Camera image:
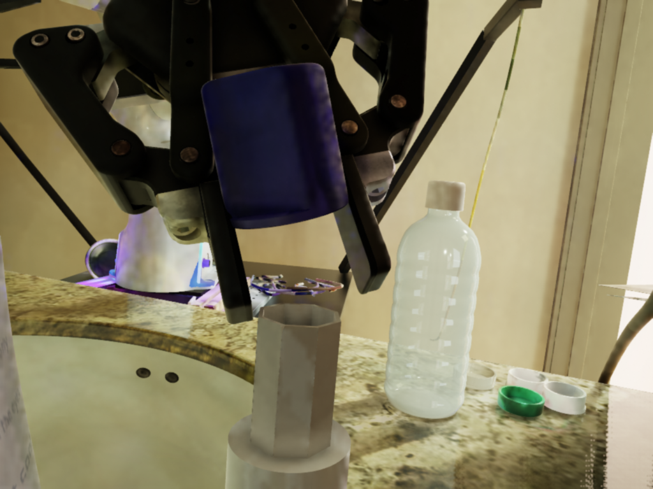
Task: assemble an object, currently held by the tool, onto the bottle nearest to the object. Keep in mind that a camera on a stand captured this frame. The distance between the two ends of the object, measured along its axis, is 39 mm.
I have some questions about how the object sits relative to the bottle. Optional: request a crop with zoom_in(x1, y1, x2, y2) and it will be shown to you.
zoom_in(130, 70, 470, 410)
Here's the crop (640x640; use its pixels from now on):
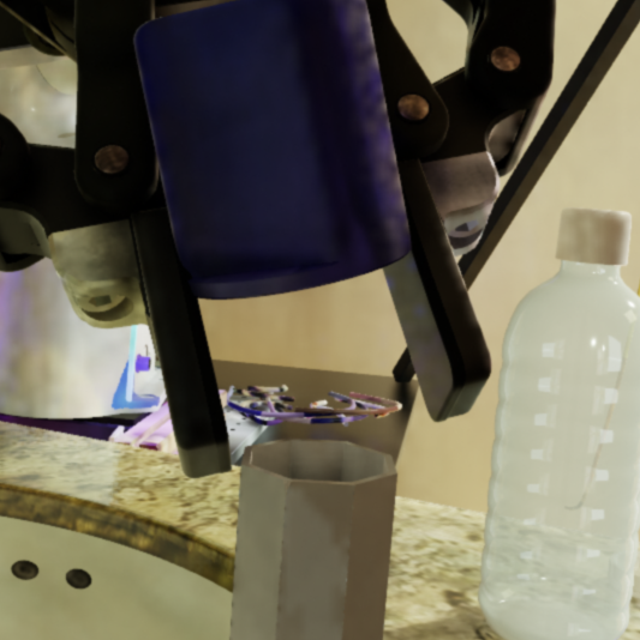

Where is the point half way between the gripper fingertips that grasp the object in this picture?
(339, 434)

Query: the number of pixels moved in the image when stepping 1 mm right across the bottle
6.9

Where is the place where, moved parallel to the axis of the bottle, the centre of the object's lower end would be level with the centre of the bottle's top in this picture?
(287, 436)

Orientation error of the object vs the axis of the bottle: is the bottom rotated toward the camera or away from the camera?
away

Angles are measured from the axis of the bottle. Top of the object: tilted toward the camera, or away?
Toward

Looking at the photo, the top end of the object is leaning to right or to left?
left

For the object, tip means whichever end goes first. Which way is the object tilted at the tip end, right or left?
Right

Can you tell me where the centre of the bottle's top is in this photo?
(319, 459)

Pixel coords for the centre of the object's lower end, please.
(299, 268)

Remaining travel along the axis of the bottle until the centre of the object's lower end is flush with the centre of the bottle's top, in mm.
27 mm

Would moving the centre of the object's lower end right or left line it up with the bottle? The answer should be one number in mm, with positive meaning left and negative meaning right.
-5

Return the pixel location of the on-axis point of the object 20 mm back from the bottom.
(273, 137)

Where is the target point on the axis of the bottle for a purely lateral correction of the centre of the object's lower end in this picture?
(333, 278)

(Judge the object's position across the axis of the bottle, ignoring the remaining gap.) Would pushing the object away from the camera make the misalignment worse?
Yes

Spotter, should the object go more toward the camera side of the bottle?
Yes

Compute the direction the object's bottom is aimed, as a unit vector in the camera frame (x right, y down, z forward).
[0.17, 0.95, 0.25]
